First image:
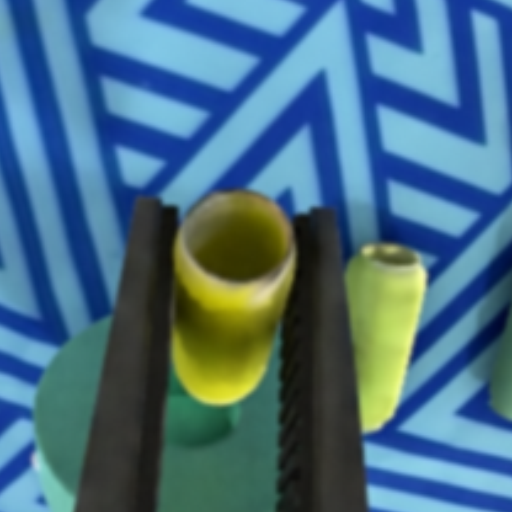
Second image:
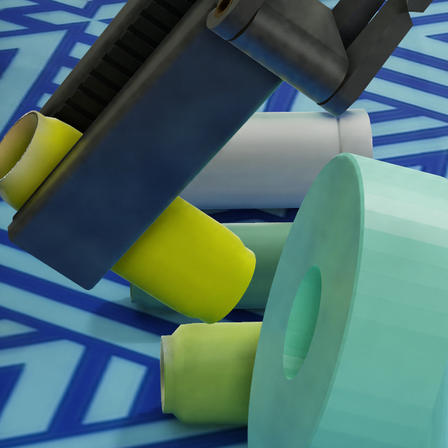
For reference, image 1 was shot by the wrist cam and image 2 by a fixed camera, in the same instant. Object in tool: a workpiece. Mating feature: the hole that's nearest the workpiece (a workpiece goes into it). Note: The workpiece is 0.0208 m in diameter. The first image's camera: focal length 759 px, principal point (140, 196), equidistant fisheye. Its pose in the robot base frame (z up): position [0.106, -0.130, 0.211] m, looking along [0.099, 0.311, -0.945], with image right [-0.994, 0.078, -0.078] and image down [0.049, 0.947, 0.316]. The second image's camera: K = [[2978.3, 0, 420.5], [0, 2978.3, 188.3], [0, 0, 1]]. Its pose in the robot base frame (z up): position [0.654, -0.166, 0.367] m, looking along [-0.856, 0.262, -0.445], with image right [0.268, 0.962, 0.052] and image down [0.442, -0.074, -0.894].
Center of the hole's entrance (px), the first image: (188, 406)
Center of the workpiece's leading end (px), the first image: (218, 366)
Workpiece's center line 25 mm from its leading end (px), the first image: (225, 320)
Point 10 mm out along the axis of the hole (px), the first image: (191, 379)
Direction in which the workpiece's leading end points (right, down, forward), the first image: [0.04, 0.56, 0.82]
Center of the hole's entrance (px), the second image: (302, 322)
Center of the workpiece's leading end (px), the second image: (228, 287)
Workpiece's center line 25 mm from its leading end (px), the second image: (136, 227)
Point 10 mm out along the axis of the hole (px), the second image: (257, 311)
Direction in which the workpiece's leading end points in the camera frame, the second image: [0.75, 0.51, 0.41]
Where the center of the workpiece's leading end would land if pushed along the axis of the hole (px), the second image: (301, 304)
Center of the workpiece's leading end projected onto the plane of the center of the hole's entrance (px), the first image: (211, 411)

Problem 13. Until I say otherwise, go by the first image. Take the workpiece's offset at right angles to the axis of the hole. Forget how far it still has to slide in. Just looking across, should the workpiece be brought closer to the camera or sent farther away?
farther away

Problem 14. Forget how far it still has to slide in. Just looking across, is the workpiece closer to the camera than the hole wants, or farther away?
closer

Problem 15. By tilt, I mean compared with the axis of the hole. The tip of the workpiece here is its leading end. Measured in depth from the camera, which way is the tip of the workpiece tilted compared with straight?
Away from the camera

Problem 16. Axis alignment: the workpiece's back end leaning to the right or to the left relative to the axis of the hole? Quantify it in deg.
0.5 degrees left

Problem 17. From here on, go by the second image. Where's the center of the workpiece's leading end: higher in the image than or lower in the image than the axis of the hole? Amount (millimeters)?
3.7 mm higher

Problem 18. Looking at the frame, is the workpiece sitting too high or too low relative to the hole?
Too high

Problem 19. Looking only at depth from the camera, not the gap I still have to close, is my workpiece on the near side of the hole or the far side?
It's on the far side.
